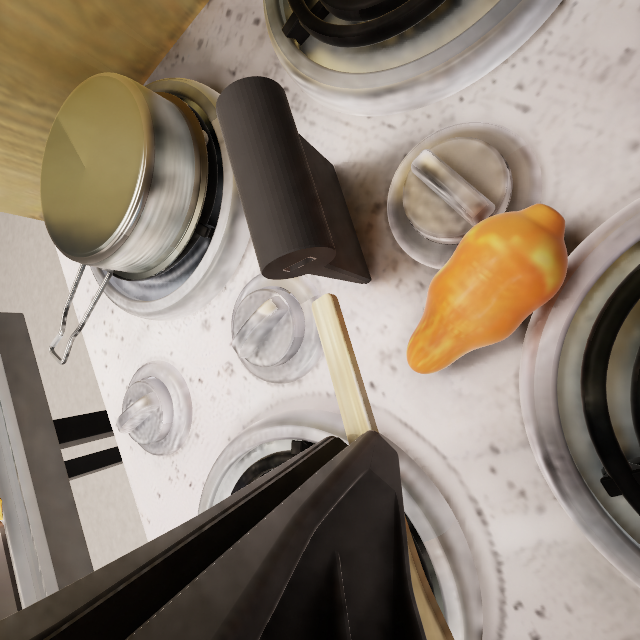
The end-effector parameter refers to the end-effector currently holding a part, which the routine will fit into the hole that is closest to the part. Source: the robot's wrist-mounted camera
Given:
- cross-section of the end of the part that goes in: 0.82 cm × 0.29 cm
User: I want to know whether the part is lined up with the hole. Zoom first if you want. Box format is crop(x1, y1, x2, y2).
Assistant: crop(210, 200, 420, 410)
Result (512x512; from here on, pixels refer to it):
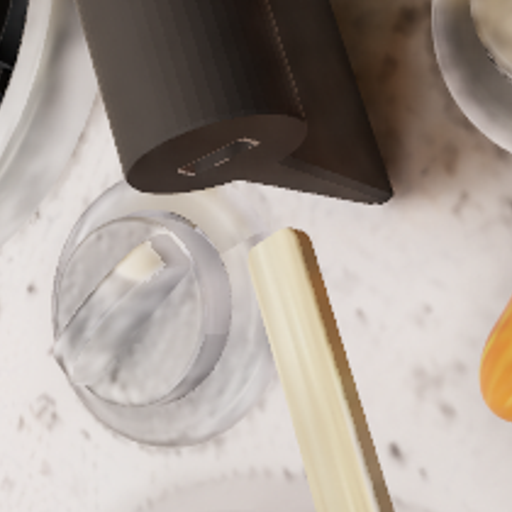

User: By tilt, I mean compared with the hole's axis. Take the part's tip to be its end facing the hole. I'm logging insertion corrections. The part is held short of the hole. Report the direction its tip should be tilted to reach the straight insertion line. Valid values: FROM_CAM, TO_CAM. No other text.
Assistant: TO_CAM
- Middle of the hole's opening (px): x=217, y=157
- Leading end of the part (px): x=274, y=240
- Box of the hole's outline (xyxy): [178, 138, 257, 174]
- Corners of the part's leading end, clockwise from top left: x=242, y=254, x=290, y=222, x=306, y=226, x=258, y=257
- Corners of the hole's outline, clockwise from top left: x=178, y=170, x=240, y=138, x=257, y=144, x=196, y=174
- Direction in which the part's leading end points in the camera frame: [-0.25, -0.89, 0.38]
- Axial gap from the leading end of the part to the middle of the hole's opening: 1.19 cm
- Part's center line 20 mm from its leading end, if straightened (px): x=324, y=402
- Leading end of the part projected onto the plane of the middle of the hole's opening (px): x=246, y=148
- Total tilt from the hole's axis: 12°
